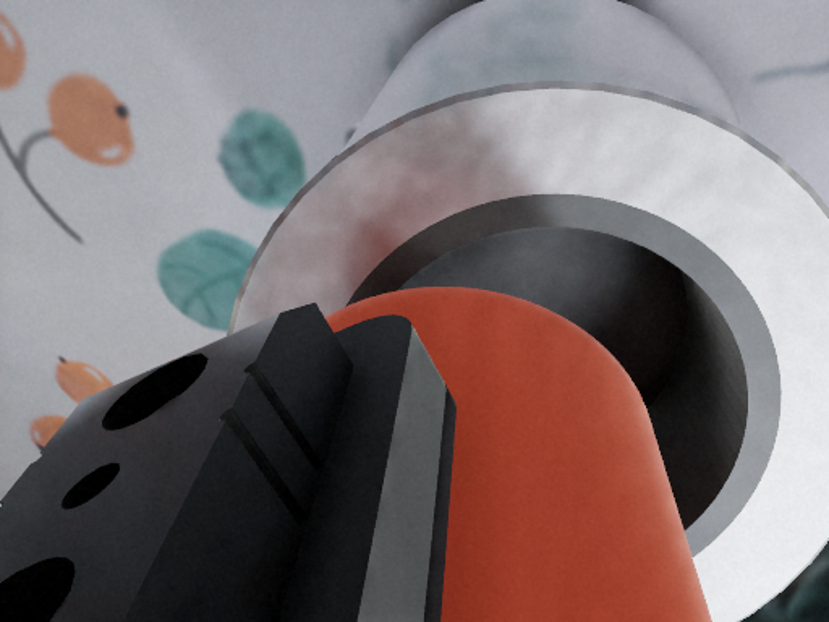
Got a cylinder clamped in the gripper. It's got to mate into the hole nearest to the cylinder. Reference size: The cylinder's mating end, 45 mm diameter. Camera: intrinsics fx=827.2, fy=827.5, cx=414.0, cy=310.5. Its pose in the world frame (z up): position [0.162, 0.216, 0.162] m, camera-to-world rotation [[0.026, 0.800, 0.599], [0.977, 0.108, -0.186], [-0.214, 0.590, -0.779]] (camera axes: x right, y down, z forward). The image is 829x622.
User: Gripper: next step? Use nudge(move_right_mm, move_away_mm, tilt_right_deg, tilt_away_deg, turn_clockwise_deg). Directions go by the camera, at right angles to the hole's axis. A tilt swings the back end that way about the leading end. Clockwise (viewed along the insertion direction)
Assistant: nudge(11.4, 0.6, 0, -7, 0)
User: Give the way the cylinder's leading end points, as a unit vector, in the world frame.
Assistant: [0.17, -0.14, -0.98]
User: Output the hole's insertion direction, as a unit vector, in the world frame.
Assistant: [0.29, -0.13, -0.95]
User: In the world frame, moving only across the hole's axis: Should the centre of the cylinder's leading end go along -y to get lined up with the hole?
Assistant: No
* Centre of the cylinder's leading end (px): (442, 465)
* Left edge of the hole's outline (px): (345, 419)
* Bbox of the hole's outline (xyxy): [345, 226, 746, 582]
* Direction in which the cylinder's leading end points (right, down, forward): [0.08, -0.45, 0.89]
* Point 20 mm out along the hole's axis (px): (553, 513)
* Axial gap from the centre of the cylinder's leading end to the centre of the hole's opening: 12.0 mm
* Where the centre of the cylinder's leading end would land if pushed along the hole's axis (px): (448, 414)
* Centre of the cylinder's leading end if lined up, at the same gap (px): (548, 470)
